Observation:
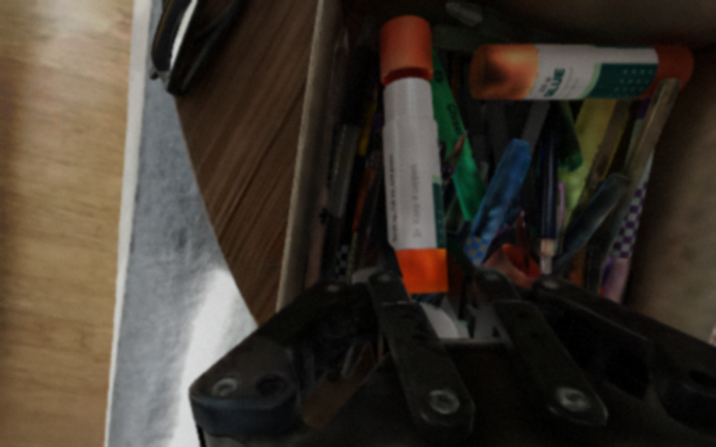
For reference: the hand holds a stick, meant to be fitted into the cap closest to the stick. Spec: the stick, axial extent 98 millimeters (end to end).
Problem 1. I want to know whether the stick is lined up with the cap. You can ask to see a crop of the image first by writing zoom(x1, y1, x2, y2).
zoom(290, 10, 550, 270)
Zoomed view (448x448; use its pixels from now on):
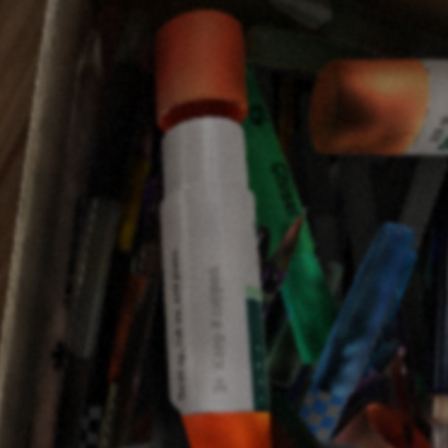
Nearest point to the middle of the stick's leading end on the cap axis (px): (202,144)
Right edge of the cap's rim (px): (243,114)
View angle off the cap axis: 65°
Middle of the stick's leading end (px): (202,139)
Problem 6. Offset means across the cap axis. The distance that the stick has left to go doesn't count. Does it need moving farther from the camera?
Yes.
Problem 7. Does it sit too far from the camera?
No.
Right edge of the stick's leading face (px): (243,134)
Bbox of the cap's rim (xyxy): [160, 99, 243, 136]
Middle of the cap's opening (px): (201,119)
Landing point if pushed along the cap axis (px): (201,114)
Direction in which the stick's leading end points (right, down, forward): [-0.04, -0.99, 0.14]
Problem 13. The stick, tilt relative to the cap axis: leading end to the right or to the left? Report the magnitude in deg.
1° left
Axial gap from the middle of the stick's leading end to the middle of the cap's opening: 8 mm
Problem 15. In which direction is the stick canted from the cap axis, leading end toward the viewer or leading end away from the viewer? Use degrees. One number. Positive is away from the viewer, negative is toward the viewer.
+6
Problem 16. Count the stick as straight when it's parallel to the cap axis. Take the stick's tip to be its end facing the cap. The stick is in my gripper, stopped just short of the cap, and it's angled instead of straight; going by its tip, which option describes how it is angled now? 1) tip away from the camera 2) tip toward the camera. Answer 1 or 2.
1
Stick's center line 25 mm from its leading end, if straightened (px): (206,225)
